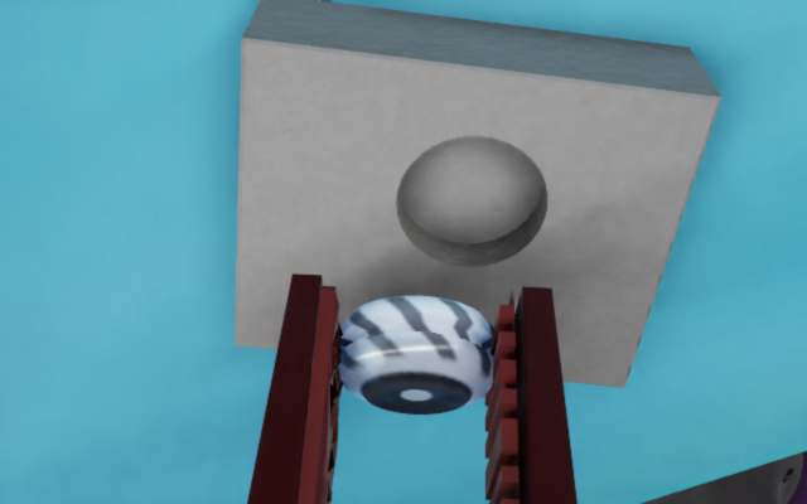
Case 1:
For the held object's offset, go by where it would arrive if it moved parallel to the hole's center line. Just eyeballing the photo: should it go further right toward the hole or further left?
It should go further right.
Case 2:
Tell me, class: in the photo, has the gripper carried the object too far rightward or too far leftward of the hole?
It has carried it too far leftward.
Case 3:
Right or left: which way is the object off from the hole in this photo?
It's off to the left.
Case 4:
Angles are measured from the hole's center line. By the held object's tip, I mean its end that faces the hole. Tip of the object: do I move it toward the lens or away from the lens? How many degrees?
Away from the lens, 27°
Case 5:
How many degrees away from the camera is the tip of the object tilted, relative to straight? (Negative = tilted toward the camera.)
-27°
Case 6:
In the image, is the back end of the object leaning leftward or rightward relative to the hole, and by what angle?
Leftward, 2°
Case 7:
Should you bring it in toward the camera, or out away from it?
In toward the camera
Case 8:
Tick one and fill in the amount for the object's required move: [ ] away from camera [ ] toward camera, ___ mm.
Toward camera, 8.0 mm
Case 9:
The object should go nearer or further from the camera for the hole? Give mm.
Nearer, 8.0 mm.
